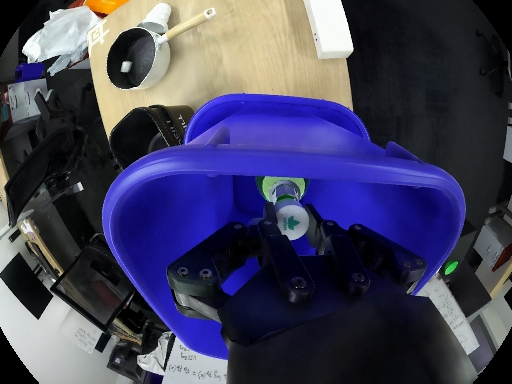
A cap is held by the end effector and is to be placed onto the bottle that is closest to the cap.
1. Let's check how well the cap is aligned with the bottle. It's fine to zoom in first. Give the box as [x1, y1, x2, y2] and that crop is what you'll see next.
[240, 170, 340, 270]
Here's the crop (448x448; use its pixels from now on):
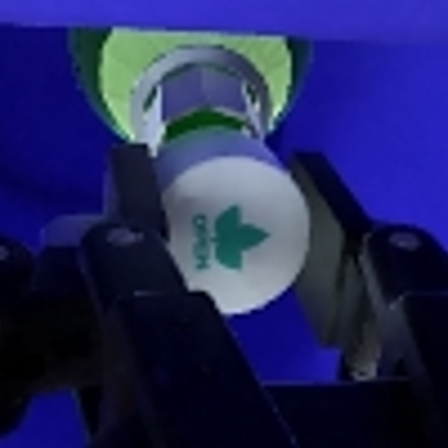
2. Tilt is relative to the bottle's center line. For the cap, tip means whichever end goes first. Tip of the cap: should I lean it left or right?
Right.
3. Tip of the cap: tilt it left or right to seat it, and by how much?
Right by 7°
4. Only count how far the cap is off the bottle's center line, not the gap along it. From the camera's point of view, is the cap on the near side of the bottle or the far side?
The far side.
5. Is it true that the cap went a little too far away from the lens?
Yes
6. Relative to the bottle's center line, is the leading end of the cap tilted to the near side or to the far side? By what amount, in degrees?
15° to the far side
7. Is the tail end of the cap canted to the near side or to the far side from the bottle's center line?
Near side
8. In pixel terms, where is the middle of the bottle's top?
(206, 155)
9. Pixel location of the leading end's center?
(211, 201)
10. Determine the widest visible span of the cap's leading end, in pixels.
152
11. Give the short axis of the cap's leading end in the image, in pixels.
143
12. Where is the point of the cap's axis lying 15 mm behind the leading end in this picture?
(224, 227)
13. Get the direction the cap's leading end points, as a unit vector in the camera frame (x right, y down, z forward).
[0.00, -0.20, 0.98]
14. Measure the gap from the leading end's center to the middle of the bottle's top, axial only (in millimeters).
13.6
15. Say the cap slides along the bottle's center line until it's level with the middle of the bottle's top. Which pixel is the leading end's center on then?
(207, 164)
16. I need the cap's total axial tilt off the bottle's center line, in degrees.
16
